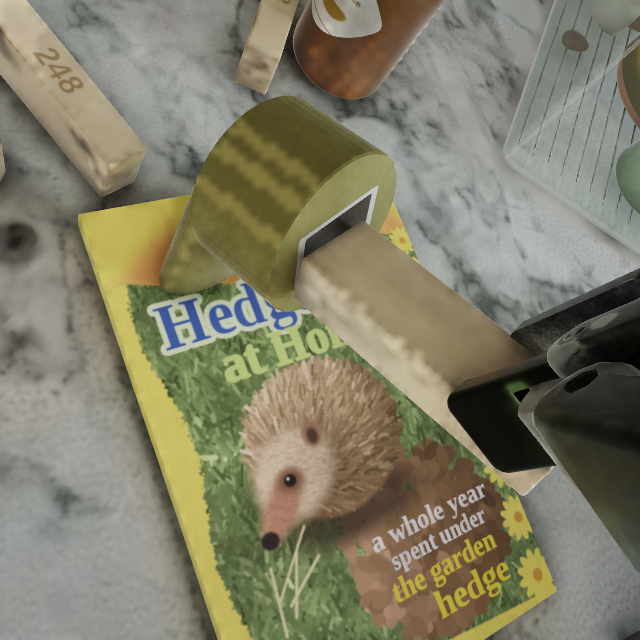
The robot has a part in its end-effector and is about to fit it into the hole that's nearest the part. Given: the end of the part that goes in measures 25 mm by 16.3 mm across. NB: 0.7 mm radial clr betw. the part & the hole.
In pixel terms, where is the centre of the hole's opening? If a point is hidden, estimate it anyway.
[336, 237]
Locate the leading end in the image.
[328, 258]
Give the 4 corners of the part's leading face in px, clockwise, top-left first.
[301, 256], [363, 219], [351, 260], [292, 298]
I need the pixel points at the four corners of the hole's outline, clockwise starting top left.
[305, 238], [372, 192], [362, 237], [300, 282]
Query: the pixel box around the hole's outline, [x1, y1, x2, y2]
[300, 192, 372, 282]
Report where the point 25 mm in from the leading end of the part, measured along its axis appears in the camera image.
[397, 313]
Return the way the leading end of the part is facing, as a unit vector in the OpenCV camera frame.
[-0.71, -0.61, 0.35]
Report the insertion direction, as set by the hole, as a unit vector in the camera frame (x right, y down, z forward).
[-0.72, -0.60, 0.35]
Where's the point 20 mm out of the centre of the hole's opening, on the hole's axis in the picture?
[391, 278]
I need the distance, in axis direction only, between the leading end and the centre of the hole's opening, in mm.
2
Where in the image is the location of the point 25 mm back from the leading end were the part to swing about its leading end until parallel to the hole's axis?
[397, 312]
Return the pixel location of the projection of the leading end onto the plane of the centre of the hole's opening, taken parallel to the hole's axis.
[322, 253]
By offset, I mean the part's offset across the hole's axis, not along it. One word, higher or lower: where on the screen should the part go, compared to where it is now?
higher
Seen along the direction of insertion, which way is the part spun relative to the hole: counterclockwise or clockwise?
It's spun clockwise.
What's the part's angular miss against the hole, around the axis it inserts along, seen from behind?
6 degrees clockwise
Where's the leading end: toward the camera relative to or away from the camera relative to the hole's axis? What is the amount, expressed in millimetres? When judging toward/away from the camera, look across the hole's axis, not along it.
1 mm toward
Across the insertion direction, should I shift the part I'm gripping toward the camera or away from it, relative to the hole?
I should shift it away from the camera.
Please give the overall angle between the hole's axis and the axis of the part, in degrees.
0
